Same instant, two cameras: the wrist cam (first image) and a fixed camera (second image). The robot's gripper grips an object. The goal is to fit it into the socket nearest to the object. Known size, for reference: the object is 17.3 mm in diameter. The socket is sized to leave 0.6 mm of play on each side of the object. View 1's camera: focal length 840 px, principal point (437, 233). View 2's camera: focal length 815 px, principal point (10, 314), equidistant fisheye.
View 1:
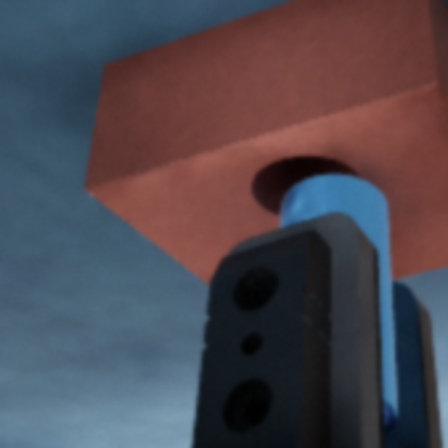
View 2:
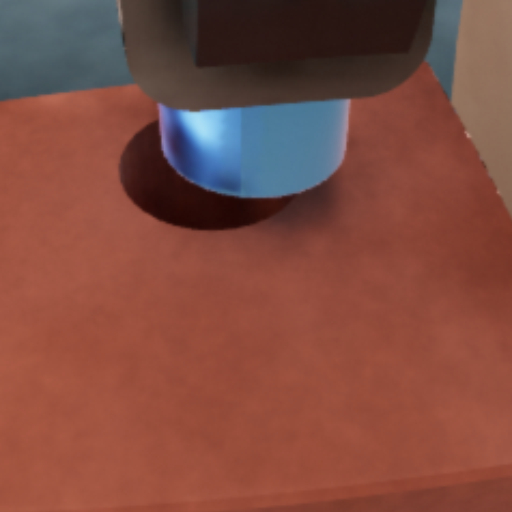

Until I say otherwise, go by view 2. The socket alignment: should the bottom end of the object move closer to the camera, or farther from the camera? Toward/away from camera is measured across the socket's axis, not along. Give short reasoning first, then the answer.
View 2: leading end at (253, 143), socket at (211, 163)
View 1: leading end at (334, 207), socket at (308, 189)
Let g be the gap along the axis, d the offset away from view 2's camera, and s the offset to the right in view 2
s ≈ 4.1 mm
In view 2 it looks 1.8 mm out along the axis: 0.76 g + 0.65 d - 0.02 s = 1.8
In view 1 it looks 2.9 mm out along the axis: 0.82 g - 0.54 d - 0.18 s = 2.9
Solving: g = 3.6 mm, d = -1.3 mm
So: farther

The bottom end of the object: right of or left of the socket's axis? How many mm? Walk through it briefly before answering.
Leading end at (253, 143), socket at (211, 163)
Gap along the axis ≈ 3.6 mm
Pushed straight in, it lands at (253, 172)
Its miss has a component of 41.5 px right
Scale that way ≈ 10.2 px/mm
Offset = 41.5 / 10.2 = 4.1 mm
So: right, 4.1 mm

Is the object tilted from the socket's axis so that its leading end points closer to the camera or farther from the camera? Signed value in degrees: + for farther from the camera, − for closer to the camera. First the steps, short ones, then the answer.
If it were straight, the object would be seen about 51° from end-on
It's seen about 56° from end-on
Its back end leans 56 - 51 = 5° farther from the camera, so its leading end points closer to the camera
So: -5
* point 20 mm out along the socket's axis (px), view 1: (309, 297)
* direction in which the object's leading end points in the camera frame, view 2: [0.18, 0.69, 0.70]
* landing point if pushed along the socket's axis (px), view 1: (334, 189)
